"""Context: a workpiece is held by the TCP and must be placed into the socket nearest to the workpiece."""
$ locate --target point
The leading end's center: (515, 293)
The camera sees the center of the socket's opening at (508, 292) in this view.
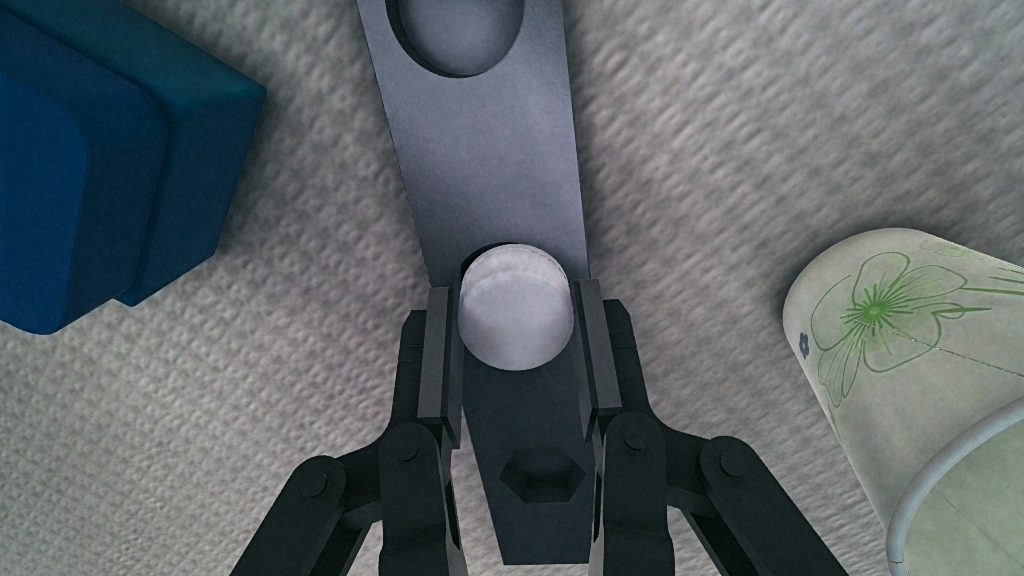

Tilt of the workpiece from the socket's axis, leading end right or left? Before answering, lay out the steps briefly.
Leading end at (515, 293)
10 mm back along its center line: (515, 310)
If it were straight, that would be at (512, 310)
The difference has a component of 3.2 px right
At about 3.58 px/mm, that's 3.2 / 3.58 = 0.9 mm
Its rear end leans asin(0.9 / 10) = 5° that way, so its leading end points left
So: Left
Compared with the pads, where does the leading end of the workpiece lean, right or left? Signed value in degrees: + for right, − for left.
0
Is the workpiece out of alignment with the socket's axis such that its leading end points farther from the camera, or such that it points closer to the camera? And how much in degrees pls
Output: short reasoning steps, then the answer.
Leading end at (515, 293)
10 mm back along its center line: (515, 310)
If it were straight, that would be at (512, 310)
The difference has a component of 0.7 px closer to the camera
At about 3.1 px/mm, that's 0.7 / 3.1 = 0.2 mm
Its rear end leans asin(0.2 / 10) = 1° that way, so its leading end points farther from the camera
So: Farther, 1 deg
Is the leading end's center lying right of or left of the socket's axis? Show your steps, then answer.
Leading end at (515, 293), socket at (508, 292)
Gap along the axis ≈ 1.7 mm
Pushed straight in, it lands at (515, 291)
Its miss has a component of 6.9 px right
Scale that way ≈ 3.33 px/mm
Offset = 6.9 / 3.33 = 2.1 mm
So: Right
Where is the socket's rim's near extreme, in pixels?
(517, 243)
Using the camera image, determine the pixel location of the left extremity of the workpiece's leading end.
(461, 286)
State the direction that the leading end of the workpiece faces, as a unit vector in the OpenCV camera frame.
[-0.01, -0.45, 0.89]
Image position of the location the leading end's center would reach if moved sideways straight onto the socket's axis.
(507, 295)
